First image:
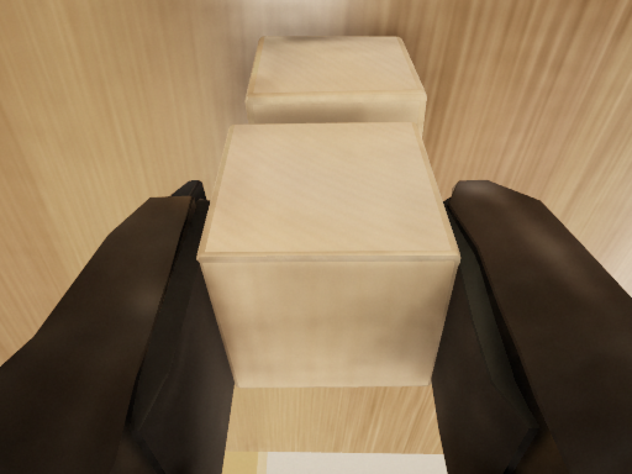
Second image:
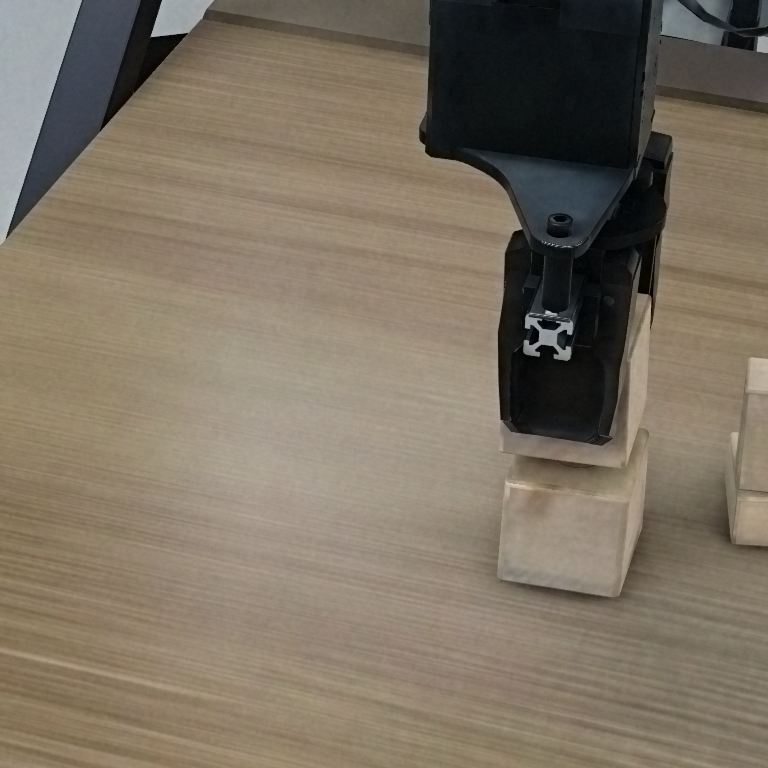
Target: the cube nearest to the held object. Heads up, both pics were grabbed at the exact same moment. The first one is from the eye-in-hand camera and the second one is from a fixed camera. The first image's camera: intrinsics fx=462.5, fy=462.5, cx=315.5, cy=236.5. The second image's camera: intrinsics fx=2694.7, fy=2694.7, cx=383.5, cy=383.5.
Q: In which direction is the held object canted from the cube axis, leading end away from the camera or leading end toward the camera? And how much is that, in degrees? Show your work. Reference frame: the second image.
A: If it were straight, the held object would be seen about 56° from end-on
It's seen about 57° from end-on
Its back end leans 57 - 56 = 1° away from the camera, so its leading end points toward the camera
So: 1° toward
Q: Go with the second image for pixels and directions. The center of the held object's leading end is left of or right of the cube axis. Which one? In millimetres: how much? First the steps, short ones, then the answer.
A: Leading end at (573, 427), cube at (578, 453)
Gap along the axis ≈ 5.7 mm
Pushed straight on, it lands at (571, 447)
Its miss has a component of 7.1 px left
Scale that way ≈ 4.26 px/mm
Offset = 7.1 / 4.26 = 1.7 mm
So: 1.7 mm left
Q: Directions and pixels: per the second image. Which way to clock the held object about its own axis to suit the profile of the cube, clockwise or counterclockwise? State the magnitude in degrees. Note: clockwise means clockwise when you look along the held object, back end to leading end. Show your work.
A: Across its leading end, its midline runs from (510, 418) to (637, 436)
Matched to the cube, that would run from (510, 417) to (637, 436)
So it's rolled about 0°
So: 0°
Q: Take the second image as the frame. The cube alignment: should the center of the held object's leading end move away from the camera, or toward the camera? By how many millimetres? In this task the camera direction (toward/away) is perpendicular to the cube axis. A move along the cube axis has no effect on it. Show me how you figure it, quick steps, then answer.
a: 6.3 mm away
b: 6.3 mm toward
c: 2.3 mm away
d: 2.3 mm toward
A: The second image: leading end at (573, 427), cube at (578, 453)
The first image: leading end at (326, 195), cube at (336, 169)
Let g be the gap along the axis, d the offset away from the second image's camera, and s the offset to the right in the second image
s ≈ -1.7 mm
In the second image it looks 6.0 mm out along the axis: 0.83 g + 0.56 d = 6.0
In the first image it looks -2.2 mm across the axis (right is positive): -1.0 d - 0.06 s = -2.2
Solving: g = 5.7 mm, d = 2.3 mm
So: d
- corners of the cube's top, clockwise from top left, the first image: (242, 97), (431, 91), (412, 226), (261, 230)
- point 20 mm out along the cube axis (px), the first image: (342, 240)
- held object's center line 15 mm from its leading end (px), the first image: (327, 253)
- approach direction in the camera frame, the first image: [-0.01, -0.66, 0.75]
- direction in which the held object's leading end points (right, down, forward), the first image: [0.01, -0.67, 0.74]
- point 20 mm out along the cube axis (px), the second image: (584, 381)
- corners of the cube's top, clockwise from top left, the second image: (529, 407), (650, 426), (630, 500), (503, 480)
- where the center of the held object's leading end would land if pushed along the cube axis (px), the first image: (326, 177)
